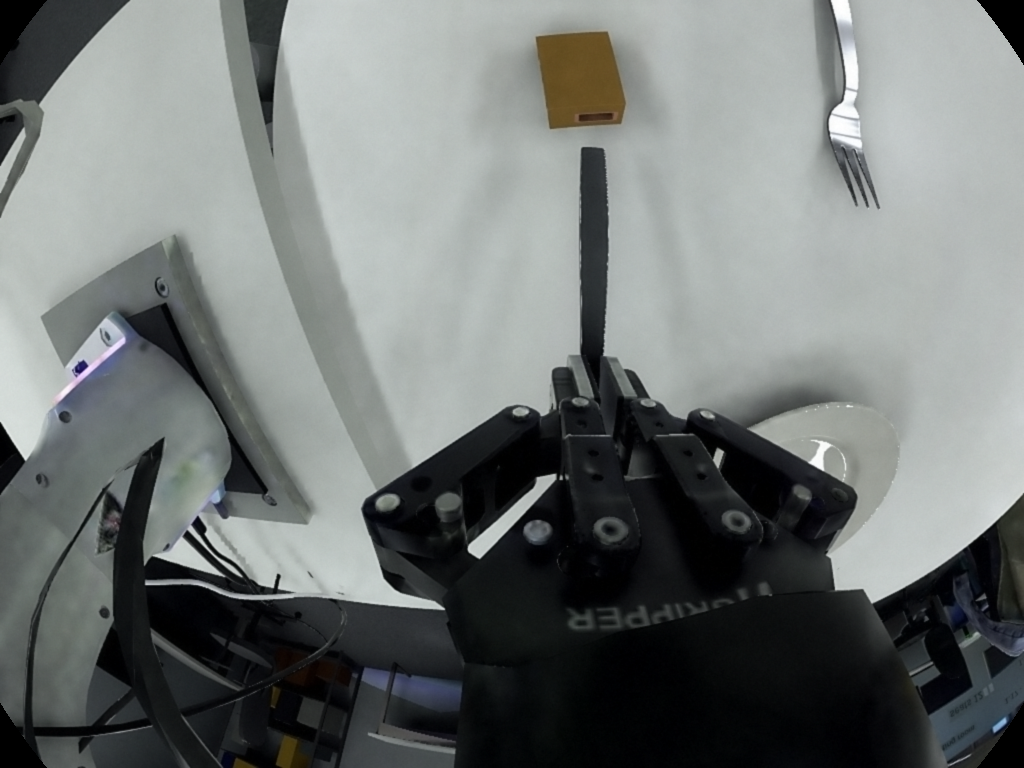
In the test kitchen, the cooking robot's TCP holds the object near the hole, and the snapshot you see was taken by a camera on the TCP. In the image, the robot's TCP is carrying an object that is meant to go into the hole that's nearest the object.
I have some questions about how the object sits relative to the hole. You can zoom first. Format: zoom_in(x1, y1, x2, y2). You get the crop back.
zoom_in(490, 80, 670, 260)
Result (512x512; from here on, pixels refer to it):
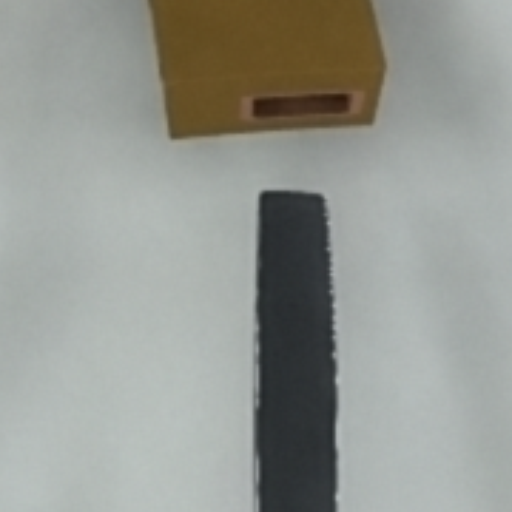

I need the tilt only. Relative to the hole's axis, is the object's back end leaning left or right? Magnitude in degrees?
7° left

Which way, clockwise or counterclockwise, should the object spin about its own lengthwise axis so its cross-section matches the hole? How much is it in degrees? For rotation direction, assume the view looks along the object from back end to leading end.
5° counterclockwise

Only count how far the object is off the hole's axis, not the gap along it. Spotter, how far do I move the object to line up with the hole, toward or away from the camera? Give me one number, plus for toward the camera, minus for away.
+3.0 mm

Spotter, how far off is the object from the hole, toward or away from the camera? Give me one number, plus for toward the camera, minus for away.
-3.0 mm
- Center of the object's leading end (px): (292, 195)
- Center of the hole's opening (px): (302, 105)
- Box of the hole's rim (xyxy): [251, 92, 353, 119]
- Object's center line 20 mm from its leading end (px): (295, 315)
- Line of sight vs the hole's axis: 60°
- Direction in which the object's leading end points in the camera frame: [0.02, -0.99, -0.11]

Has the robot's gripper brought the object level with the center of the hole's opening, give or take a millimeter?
No
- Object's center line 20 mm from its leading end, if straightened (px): (311, 315)
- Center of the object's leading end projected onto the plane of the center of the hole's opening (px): (278, 117)
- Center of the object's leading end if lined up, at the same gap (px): (316, 184)
